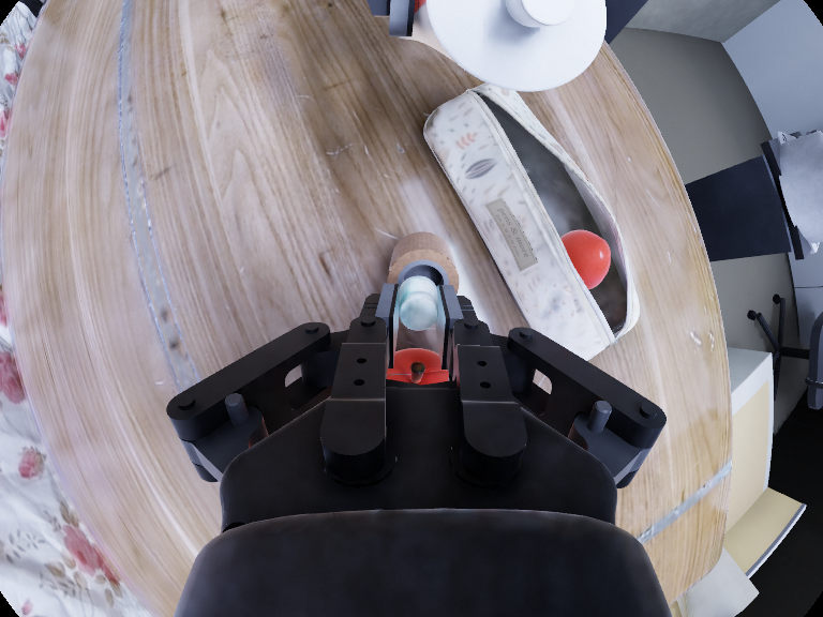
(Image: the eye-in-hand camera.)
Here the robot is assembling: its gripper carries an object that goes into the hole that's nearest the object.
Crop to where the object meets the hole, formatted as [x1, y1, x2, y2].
[370, 220, 480, 330]
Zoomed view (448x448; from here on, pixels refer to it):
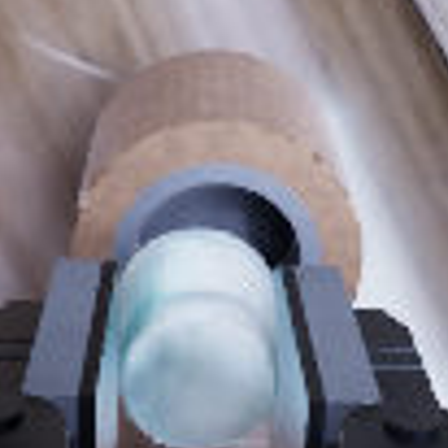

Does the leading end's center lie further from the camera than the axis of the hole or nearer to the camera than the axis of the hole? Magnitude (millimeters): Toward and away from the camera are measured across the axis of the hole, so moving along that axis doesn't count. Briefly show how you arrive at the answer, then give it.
Leading end at [197, 303], hole at [217, 262]
Gap along the axis ≈ 4.5 mm
Pushed straight in, it lands at [197, 287]
Its miss has a component of 24.1 px further from the camera
Scale that way ≈ 7.82 px/mm
Offset = 24.1 / 7.82 = 3.1 mm
=> 3.1 mm further

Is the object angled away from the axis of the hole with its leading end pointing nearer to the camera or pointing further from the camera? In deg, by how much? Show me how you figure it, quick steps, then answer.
If it were straight, the object would be seen about 25° from end-on
It's seen about 25° from end-on
Its back end leans 25 - 25 = 0°
=> 0°

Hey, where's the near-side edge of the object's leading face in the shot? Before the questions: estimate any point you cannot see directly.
[195, 228]

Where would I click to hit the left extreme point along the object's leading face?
[116, 304]

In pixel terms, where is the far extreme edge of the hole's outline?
[218, 338]

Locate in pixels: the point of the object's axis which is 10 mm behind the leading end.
[197, 342]

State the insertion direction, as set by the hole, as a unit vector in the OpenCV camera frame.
[0.02, -0.46, 0.89]

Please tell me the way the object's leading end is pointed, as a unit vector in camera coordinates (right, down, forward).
[0.01, -0.46, 0.89]

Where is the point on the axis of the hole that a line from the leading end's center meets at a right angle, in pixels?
[217, 278]
